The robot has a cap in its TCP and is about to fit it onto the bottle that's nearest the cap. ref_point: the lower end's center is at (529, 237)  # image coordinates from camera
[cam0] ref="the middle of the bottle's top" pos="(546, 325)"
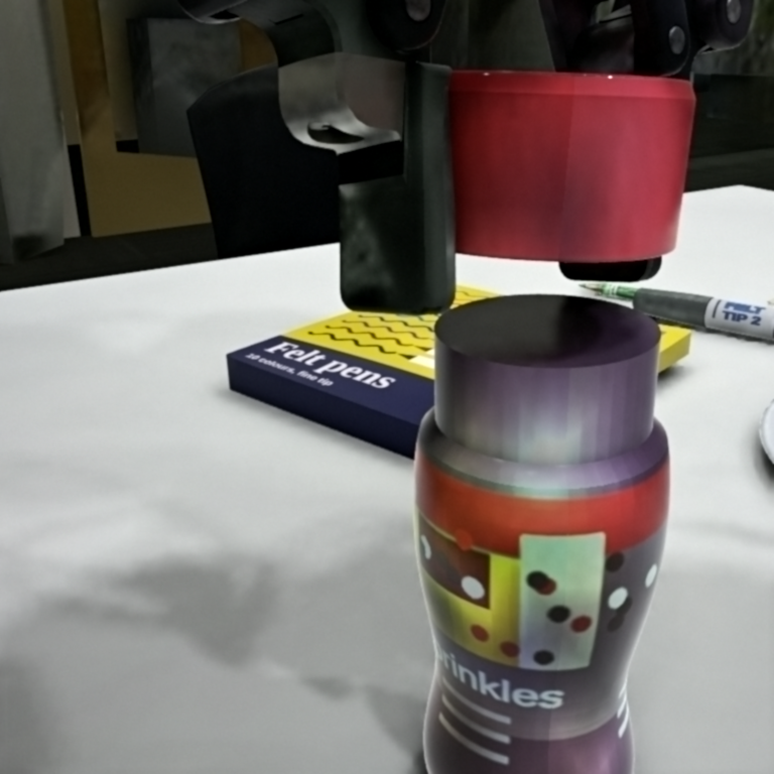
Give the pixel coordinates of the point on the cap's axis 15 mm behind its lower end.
(536, 151)
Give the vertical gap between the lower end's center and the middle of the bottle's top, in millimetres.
16.7
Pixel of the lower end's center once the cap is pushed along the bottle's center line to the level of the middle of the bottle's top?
(526, 326)
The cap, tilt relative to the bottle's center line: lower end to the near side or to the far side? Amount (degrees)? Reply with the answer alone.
5.2 degrees to the near side
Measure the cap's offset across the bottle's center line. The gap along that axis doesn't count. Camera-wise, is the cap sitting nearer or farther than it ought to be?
nearer
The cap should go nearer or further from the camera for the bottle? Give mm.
Further, 1.0 mm.
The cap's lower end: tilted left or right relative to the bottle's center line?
Left
